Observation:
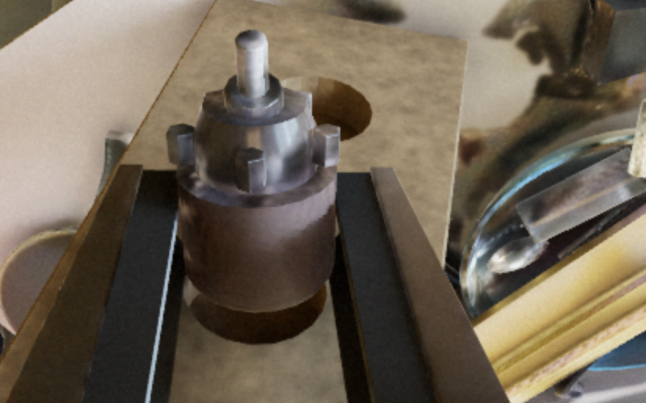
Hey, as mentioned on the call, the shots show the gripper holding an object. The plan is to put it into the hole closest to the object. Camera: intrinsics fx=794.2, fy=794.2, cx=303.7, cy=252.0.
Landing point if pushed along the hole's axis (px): (258, 298)
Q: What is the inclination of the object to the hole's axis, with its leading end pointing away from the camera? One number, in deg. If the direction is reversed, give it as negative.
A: -11.8
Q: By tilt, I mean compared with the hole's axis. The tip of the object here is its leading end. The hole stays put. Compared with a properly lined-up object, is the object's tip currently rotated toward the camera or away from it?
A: The tip is rotated 11.8° toward the camera.
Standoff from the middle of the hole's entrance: 0.0083 m
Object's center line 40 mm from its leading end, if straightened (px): (273, 102)
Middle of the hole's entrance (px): (255, 287)
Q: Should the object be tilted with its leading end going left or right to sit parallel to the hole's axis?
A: Left
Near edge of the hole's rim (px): (251, 344)
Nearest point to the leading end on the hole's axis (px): (257, 259)
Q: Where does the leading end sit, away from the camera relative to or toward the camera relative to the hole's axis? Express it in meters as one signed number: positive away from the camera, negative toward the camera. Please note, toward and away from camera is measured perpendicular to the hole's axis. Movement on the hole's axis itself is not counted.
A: -0.0031
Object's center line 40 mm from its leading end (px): (253, 77)
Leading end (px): (260, 271)
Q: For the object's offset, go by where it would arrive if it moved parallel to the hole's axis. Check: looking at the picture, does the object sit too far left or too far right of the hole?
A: Too far right
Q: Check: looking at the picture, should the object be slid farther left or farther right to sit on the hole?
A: Farther left
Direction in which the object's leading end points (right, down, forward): [0.00, 0.83, 0.56]
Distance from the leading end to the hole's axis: 0.0032 m
